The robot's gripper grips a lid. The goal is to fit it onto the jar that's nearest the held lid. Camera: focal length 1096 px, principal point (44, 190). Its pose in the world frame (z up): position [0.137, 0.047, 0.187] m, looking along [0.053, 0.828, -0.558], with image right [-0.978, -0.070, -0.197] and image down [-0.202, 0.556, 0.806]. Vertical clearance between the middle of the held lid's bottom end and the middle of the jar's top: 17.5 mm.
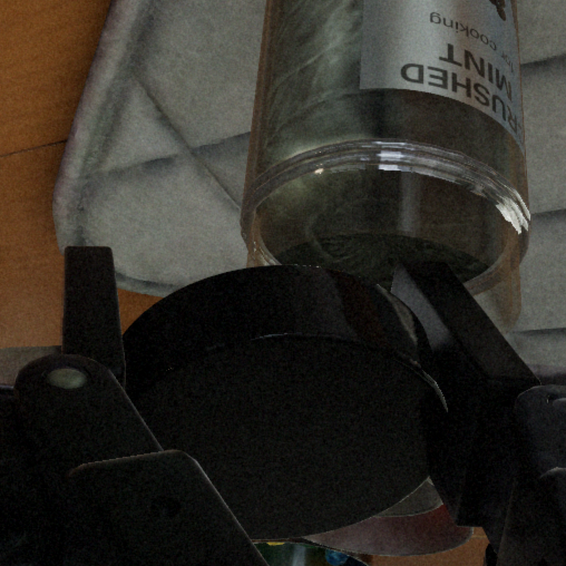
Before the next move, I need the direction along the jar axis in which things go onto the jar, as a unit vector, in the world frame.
[0.00, 0.00, -1.00]

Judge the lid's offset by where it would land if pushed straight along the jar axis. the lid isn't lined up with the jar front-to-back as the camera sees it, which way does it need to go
back, away from the camera

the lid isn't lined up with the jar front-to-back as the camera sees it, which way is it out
forward, toward the camera

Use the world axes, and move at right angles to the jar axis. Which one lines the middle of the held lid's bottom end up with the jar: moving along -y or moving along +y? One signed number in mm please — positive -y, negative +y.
-3

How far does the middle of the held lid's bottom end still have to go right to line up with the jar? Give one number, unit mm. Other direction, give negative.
+15

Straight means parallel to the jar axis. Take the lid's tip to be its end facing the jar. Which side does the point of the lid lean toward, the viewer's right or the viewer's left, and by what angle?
The viewer's left, 12.4°

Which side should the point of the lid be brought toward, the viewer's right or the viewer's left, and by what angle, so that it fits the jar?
The viewer's right, 12.4°

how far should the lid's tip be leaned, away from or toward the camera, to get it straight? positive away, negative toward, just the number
-13.0°

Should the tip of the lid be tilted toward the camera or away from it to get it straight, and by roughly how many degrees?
Toward the camera, 13.0°

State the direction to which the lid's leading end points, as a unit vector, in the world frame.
[0.15, 0.27, -0.95]
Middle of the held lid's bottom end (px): (266, 377)
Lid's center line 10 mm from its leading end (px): (276, 435)
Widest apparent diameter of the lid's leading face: 324 px
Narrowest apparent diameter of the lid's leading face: 205 px
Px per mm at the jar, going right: 6.9
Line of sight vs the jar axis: 59.4°
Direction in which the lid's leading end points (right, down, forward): [0.02, -0.65, 0.76]
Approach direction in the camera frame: [0.20, -0.81, 0.56]
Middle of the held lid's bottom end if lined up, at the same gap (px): (374, 410)
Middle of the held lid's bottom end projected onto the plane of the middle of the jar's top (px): (276, 272)
